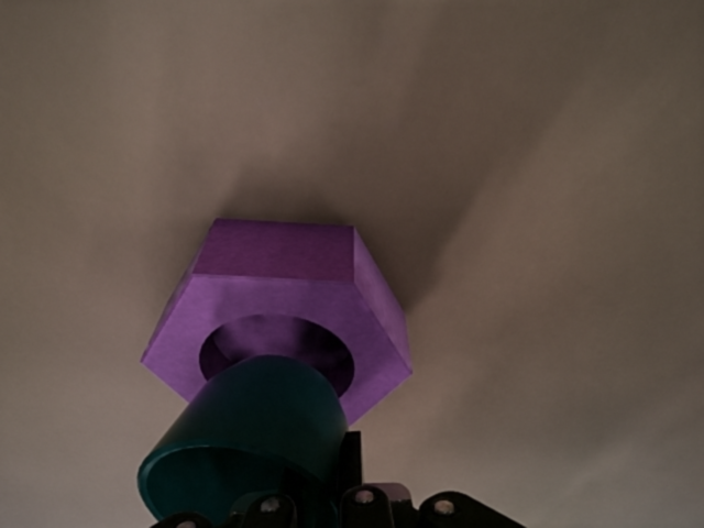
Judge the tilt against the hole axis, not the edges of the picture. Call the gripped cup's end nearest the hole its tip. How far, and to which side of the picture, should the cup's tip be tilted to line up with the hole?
9.4° to the left
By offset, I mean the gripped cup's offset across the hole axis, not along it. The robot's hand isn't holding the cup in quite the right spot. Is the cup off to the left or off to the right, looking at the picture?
It's off to the right.
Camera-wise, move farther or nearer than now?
Nearer
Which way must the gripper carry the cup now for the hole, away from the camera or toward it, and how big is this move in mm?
Toward the camera, 9.4 mm.
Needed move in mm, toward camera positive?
9.4 mm
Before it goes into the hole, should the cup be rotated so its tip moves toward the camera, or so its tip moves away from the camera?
It should be rotated so its tip moves toward the camera.
